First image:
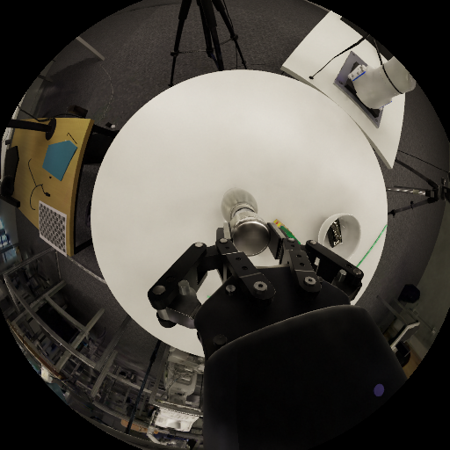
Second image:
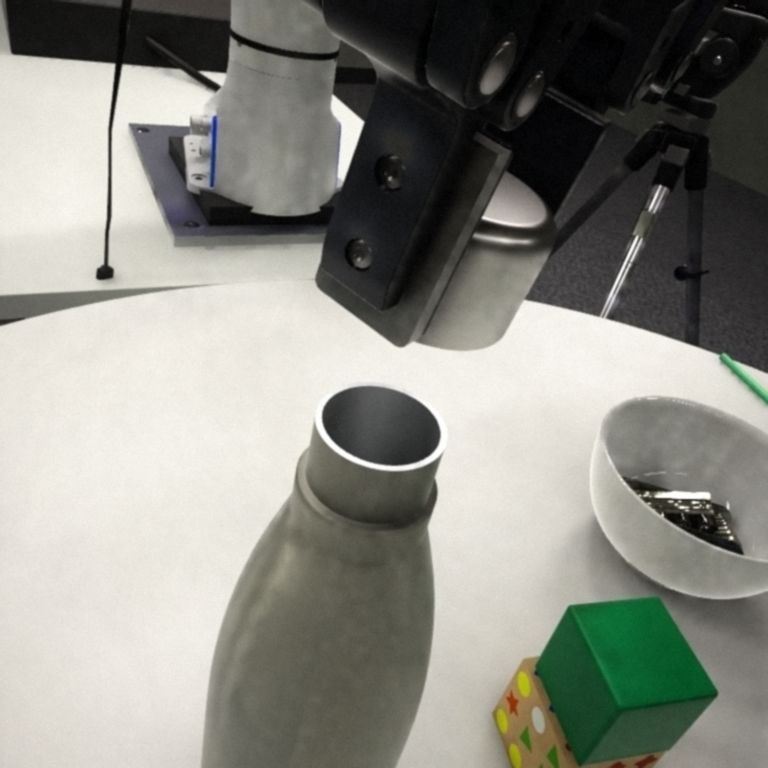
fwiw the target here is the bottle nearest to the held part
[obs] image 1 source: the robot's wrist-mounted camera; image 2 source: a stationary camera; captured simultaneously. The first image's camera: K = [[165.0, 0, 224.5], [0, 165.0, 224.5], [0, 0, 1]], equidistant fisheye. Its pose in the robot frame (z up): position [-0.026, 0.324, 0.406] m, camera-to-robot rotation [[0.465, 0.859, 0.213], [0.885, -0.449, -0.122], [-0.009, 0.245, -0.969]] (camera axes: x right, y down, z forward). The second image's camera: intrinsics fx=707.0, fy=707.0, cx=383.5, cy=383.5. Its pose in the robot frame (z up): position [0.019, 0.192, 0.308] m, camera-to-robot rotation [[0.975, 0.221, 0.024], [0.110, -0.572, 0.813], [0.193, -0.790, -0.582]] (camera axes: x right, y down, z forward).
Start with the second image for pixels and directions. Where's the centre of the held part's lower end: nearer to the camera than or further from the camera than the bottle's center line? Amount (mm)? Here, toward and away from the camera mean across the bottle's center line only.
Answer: 2.5 mm nearer

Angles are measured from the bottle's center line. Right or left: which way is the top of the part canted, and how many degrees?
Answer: Right, 9 degrees

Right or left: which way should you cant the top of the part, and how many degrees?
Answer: Left, 9 degrees
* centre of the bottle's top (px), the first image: [244, 219]
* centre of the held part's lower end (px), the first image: [246, 228]
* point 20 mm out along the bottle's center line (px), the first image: [246, 223]
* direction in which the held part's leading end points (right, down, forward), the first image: [-0.06, -0.37, 0.93]
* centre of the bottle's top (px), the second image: [382, 423]
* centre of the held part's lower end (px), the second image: [415, 295]
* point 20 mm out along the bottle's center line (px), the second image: [399, 354]
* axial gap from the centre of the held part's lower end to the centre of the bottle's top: 36.6 mm
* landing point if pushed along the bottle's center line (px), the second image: [381, 429]
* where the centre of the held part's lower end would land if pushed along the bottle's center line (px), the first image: [243, 220]

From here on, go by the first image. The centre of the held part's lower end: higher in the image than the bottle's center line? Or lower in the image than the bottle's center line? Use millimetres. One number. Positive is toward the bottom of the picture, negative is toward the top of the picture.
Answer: 1.4
